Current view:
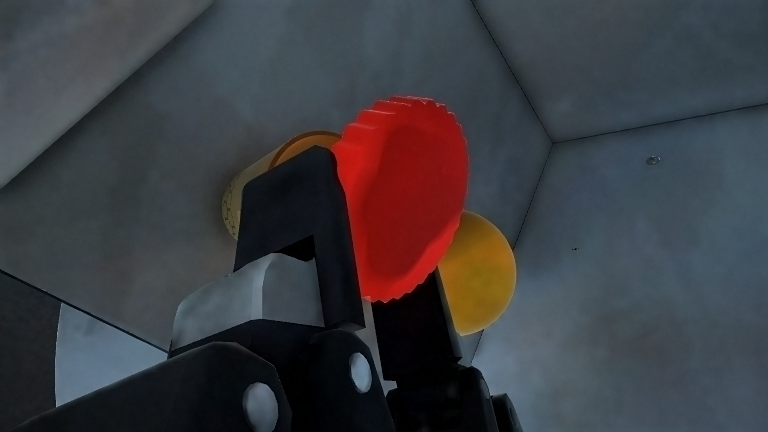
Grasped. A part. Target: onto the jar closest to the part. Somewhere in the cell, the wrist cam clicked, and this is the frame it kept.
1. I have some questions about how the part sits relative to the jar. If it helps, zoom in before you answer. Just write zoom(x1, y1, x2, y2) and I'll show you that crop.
zoom(180, 0, 550, 370)
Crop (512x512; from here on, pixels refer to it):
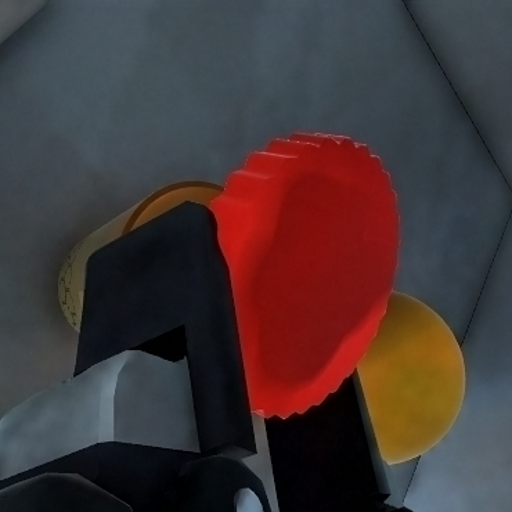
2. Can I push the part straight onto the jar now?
No. Tilt the part's back end 19° toward the top of the picture and 8° to the near side, pivoting on its leading end. Move the part 1.6 mm toward the top of the picture and 2.6 mm to the far side. Then guide it straight on.
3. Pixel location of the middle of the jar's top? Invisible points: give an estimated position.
[208, 277]
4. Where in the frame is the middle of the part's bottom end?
[292, 274]
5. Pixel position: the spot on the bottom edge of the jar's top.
[220, 372]
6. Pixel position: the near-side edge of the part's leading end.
[181, 296]
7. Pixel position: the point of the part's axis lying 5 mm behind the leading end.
[313, 281]
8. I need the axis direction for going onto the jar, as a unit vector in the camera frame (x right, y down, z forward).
[-0.64, 0.04, 0.77]
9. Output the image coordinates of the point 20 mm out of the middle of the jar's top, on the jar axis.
[260, 270]
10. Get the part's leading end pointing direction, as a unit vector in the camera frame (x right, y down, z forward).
[-0.74, -0.27, 0.62]
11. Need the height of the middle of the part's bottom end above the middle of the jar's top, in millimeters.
32.5 mm
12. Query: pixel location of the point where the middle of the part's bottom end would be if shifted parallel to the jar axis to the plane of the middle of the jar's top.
[200, 285]
